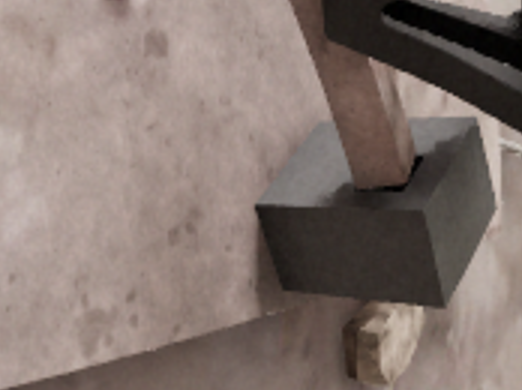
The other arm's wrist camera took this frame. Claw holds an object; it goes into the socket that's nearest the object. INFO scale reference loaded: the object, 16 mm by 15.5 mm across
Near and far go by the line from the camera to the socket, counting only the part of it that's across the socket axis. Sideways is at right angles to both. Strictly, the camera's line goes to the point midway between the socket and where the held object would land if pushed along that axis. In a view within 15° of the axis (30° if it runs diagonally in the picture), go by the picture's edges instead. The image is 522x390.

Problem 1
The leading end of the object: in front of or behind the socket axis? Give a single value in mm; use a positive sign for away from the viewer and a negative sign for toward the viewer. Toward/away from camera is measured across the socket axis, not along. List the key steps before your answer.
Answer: Leading end at (387, 170), socket at (389, 172)
Gap along the axis ≈ 1.9 mm
Pushed straight in, it lands at (388, 176)
Its miss has a component of 3.9 px toward the viewer
Scale that way ≈ 1.86 px/mm
Offset = 3.9 / 1.86 = 2.1 mm
Answer: -2.1
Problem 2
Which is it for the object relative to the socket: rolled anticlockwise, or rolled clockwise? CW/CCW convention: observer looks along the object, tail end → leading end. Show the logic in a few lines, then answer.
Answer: Across its leading end, its midline runs from (362, 174) to (412, 167)
Matched to the socket, that would run from (364, 170) to (410, 171)
So it's rolled about 12° anticlockwise
Answer: anticlockwise
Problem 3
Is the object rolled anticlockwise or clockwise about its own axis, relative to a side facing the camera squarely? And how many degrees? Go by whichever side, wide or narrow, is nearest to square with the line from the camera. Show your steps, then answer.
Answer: Across its leading end, its midline runs from (362, 174) to (412, 167)
Square to the camera, that would run from (361, 179) to (412, 161)
So it's rolled about 21° clockwise
Answer: 21° clockwise
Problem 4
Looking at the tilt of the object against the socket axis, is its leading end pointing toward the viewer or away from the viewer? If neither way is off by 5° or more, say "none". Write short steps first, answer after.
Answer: If it were straight, the object would be seen about 61° from end-on
It's seen about 59° from end-on
Its tail end leans 61 - 59 = 2° toward the viewer, so its leading end points away from the viewer
Answer: none
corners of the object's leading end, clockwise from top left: (367, 157), (416, 150), (407, 185), (356, 191)
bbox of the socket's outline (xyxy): [352, 154, 425, 191]
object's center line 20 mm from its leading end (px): (367, 106)
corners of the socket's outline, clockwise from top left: (375, 154), (425, 154), (403, 191), (352, 190)
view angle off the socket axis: 60°
